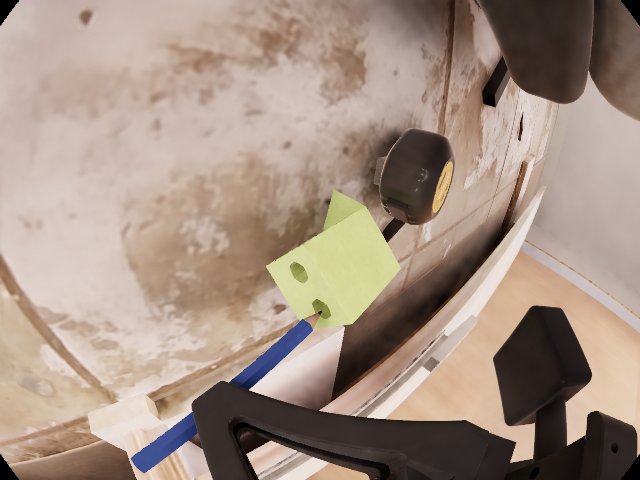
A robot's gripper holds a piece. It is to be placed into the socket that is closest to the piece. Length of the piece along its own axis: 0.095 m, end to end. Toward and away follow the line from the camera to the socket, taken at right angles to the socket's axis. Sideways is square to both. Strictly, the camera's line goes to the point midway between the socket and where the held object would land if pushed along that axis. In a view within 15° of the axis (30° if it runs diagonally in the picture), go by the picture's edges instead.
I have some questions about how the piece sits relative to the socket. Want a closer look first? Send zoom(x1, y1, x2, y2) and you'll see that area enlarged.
zoom(240, 280, 340, 380)
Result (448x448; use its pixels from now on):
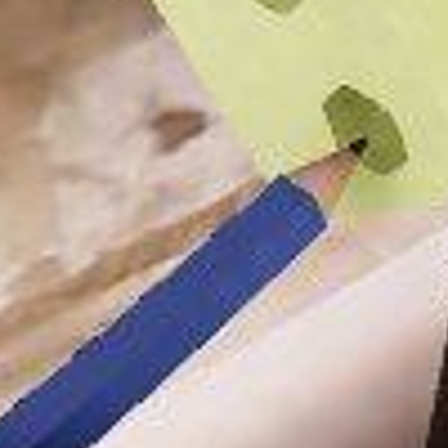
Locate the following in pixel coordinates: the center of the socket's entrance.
(364, 131)
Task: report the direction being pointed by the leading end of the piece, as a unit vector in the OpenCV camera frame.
[0.60, -0.41, 0.68]
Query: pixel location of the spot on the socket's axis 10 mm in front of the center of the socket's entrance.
(298, 189)
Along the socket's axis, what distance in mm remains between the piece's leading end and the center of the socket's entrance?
2.0 mm
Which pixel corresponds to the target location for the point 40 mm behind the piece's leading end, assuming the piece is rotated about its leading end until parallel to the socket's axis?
(57, 403)
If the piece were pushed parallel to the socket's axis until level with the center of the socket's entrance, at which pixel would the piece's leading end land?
(381, 126)
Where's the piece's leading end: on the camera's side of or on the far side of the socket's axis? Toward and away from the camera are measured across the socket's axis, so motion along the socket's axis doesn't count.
Camera's side
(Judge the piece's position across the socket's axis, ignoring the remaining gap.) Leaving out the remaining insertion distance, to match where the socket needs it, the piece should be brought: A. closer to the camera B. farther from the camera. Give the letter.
B
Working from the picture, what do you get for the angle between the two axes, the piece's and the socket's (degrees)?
2°
